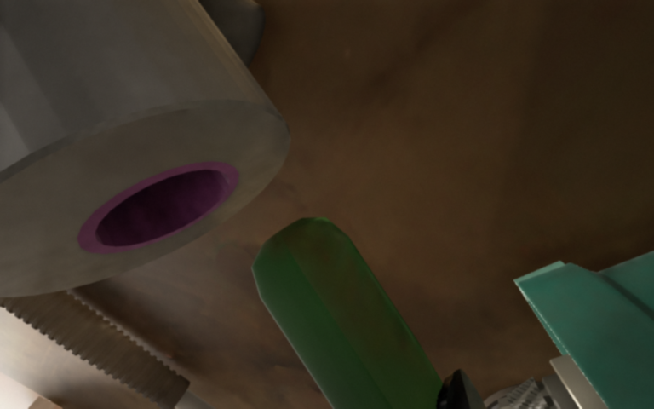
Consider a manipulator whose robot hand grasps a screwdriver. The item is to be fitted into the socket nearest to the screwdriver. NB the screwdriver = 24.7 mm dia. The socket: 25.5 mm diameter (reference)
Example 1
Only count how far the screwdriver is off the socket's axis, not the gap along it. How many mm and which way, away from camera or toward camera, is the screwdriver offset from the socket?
8.3 mm away from the camera.
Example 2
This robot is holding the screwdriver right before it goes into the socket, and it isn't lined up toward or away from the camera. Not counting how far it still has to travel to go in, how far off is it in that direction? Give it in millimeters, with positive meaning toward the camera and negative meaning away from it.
-8.3 mm
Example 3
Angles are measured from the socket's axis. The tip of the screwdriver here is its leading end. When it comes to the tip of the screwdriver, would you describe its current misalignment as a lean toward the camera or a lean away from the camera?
Toward
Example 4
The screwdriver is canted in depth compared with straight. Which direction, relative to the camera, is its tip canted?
Toward the camera
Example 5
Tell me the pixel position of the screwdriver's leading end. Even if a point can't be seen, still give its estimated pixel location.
[283, 230]
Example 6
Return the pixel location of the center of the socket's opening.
[171, 209]
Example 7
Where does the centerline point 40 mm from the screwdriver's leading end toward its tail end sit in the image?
[377, 377]
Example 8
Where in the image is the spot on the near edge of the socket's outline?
[143, 188]
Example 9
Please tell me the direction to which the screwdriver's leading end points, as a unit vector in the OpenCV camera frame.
[-0.55, -0.83, 0.07]
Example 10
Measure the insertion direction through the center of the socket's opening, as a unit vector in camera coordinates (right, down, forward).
[-0.58, -0.81, 0.13]
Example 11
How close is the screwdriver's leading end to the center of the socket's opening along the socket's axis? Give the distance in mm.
14.8 mm
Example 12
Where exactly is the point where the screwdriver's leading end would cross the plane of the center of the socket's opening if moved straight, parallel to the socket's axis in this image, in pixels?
[249, 181]
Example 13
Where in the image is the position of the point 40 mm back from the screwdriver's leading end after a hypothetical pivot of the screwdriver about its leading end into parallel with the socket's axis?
[384, 378]
